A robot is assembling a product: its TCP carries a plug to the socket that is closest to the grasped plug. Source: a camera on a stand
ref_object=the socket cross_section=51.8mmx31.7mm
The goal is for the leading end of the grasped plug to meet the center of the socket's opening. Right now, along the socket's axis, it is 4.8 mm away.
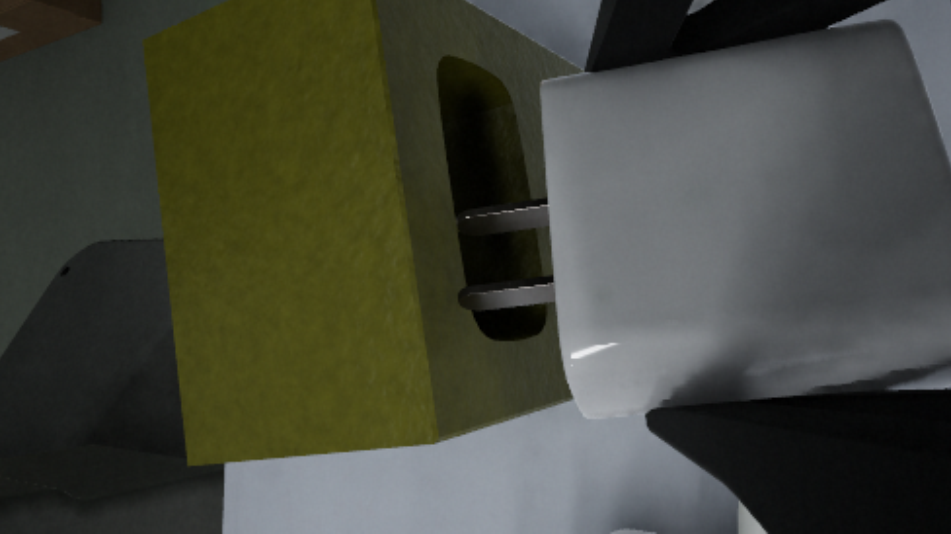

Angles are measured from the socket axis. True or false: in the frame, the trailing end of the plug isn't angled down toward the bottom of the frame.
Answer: False
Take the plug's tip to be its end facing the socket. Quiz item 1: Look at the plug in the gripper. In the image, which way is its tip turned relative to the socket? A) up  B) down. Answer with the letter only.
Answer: A
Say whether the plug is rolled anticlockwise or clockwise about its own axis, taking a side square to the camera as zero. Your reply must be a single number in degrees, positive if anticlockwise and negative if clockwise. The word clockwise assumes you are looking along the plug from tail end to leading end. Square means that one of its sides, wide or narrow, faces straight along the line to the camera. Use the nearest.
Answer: -27
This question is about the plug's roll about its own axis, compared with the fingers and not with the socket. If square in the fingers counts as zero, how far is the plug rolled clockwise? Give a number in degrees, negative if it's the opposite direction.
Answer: 16
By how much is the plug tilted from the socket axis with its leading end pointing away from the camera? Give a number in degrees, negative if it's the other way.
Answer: -16
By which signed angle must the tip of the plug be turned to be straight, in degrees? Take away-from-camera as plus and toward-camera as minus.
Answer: +16°
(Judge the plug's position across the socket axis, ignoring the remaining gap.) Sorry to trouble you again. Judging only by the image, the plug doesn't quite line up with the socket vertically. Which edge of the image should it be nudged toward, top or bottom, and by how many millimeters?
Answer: Top, 9 mm
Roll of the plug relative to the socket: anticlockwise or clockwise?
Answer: Clockwise
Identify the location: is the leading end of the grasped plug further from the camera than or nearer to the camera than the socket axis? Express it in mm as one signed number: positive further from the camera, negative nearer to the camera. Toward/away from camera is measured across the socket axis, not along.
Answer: -27
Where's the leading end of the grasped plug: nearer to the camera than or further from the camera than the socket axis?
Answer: Nearer
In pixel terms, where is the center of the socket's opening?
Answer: (495, 199)
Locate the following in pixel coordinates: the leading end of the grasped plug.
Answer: (458, 262)
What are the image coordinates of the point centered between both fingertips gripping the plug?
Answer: (651, 244)
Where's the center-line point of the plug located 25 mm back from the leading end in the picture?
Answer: (625, 239)
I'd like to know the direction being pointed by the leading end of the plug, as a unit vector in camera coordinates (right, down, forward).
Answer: [-0.96, 0.13, 0.23]
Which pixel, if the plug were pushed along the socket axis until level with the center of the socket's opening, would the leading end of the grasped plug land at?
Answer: (431, 267)
